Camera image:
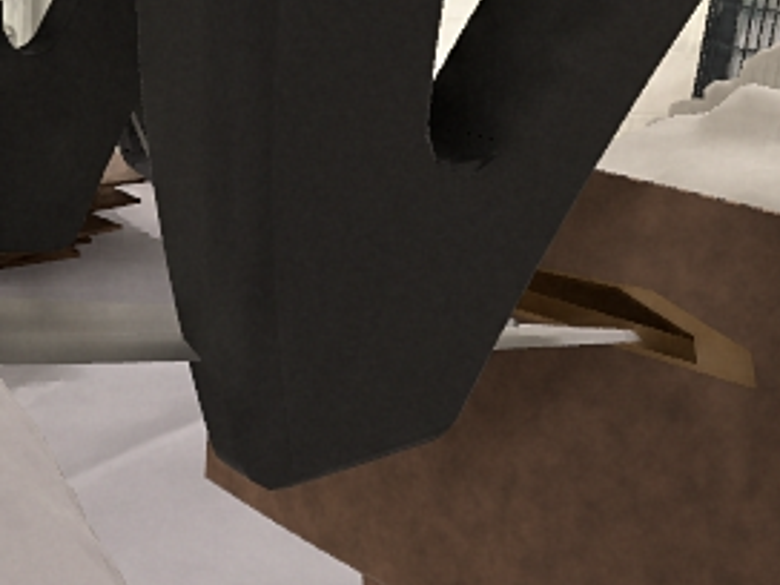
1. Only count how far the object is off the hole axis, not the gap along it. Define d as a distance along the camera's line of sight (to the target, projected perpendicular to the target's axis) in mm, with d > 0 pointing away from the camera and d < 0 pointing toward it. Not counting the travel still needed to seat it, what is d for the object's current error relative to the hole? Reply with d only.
1.3
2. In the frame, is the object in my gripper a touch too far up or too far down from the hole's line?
down
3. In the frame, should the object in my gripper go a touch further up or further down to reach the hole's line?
up
